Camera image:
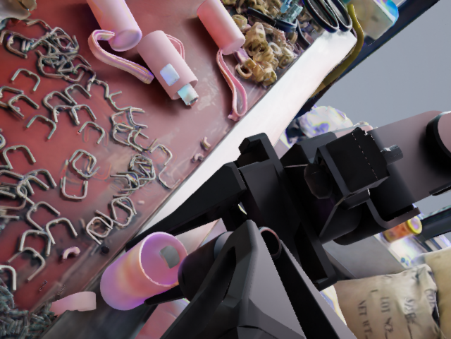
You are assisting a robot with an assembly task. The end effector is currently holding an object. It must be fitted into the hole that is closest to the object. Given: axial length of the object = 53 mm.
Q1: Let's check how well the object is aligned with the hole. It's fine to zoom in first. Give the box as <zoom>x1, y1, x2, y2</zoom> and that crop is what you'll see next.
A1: <zoom>100, 119, 320, 339</zoom>
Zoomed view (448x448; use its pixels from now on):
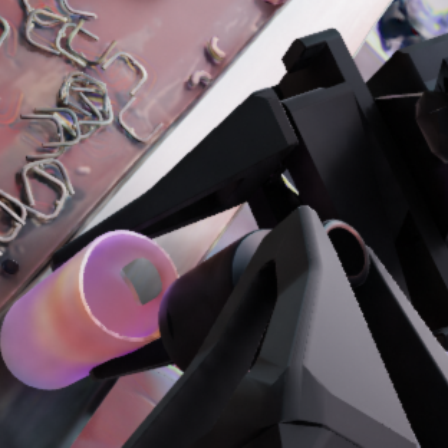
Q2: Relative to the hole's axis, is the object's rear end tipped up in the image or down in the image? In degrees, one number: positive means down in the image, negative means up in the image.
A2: -1
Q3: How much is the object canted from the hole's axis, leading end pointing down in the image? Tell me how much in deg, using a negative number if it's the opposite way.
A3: 1
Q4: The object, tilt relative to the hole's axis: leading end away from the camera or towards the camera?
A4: Towards
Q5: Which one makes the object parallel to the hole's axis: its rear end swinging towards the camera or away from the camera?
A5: Towards
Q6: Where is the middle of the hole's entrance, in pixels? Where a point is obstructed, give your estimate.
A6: (131, 284)
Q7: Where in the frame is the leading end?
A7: (205, 327)
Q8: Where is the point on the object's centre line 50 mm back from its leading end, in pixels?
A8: (336, 256)
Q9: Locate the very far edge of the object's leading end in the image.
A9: (242, 304)
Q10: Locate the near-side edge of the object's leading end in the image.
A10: (164, 353)
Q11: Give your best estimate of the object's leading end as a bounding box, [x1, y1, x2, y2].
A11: [156, 273, 251, 384]
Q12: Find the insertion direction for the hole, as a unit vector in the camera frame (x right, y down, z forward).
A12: [-0.56, 0.45, 0.69]
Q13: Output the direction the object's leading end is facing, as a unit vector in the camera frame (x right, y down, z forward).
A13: [-0.58, 0.47, 0.67]
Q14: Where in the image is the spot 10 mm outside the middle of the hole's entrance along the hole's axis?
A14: (149, 273)
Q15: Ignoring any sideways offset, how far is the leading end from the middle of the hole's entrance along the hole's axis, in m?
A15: 0.0222 m
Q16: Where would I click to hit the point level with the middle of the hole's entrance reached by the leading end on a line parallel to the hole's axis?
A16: (161, 349)
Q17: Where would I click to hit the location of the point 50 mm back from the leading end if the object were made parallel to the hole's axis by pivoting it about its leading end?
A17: (333, 263)
